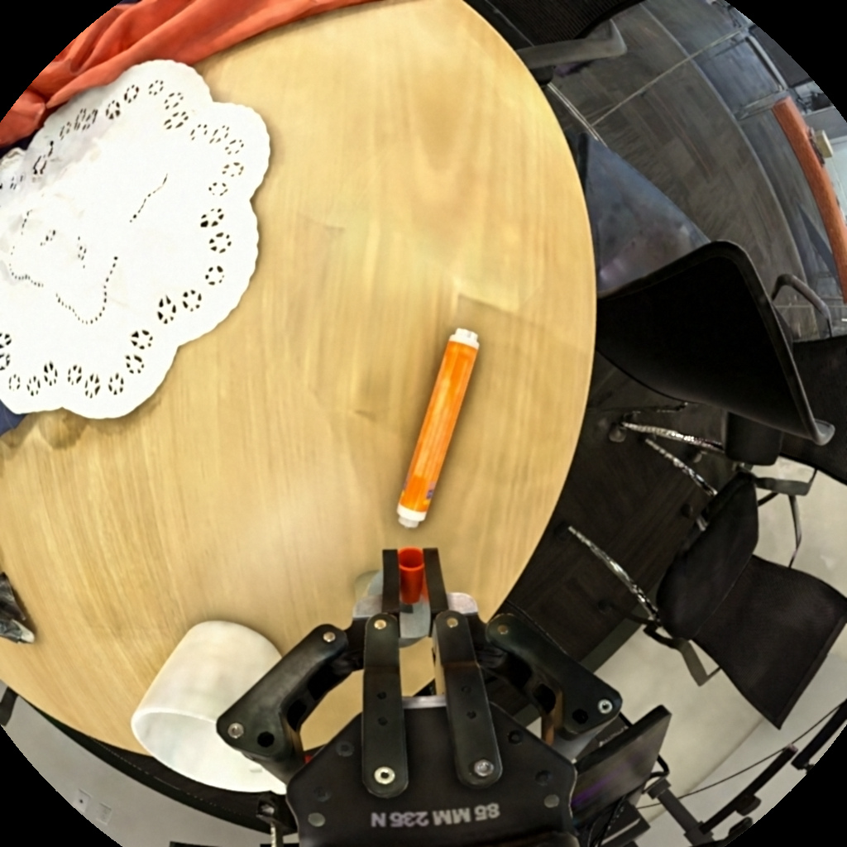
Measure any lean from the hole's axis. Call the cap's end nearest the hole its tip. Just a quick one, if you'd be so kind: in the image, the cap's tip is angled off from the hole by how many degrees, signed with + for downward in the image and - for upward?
+18.5°
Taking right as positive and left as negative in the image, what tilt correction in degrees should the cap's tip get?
-15.9°
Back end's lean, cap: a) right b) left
b
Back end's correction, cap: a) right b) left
a
